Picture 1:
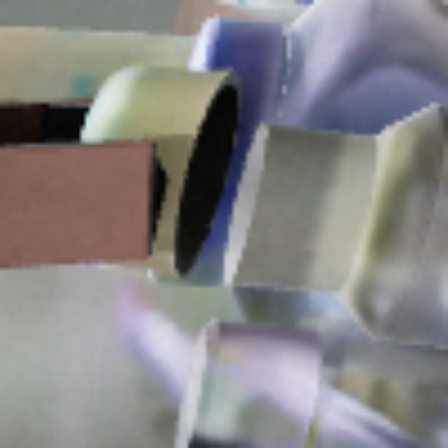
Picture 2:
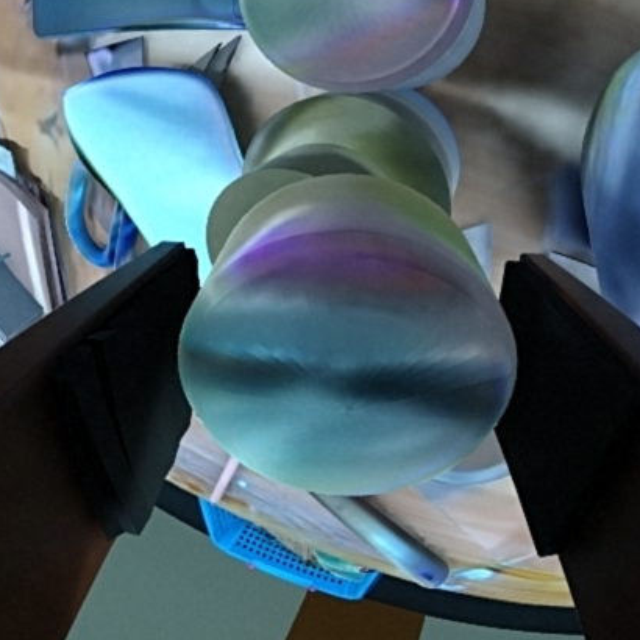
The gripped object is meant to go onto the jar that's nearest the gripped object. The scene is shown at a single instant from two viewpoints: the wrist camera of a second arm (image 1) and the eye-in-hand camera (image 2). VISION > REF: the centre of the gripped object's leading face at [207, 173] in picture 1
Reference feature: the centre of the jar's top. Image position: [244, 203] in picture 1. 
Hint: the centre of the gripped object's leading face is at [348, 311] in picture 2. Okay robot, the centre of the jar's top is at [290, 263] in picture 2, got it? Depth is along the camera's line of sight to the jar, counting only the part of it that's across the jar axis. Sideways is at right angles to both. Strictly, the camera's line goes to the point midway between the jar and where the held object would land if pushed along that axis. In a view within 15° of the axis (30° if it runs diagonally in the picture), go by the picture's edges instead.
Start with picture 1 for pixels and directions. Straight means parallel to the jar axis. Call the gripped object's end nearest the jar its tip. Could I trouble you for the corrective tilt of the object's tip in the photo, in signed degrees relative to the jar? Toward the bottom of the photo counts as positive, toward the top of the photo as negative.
-1.5°
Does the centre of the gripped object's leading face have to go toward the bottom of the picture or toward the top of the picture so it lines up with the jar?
Down
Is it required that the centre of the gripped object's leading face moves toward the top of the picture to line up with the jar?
No
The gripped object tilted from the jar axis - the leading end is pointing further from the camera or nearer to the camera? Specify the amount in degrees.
Nearer, 15.4 degrees
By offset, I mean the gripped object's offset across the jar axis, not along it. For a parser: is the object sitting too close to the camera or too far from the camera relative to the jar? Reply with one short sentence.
It is too far from the camera.
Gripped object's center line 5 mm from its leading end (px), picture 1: [183, 171]
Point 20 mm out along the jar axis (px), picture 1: [142, 196]
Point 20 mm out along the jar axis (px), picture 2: [240, 323]
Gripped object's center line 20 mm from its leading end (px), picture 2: [345, 394]
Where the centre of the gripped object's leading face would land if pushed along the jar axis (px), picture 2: [359, 289]
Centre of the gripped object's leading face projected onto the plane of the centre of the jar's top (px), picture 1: [244, 176]
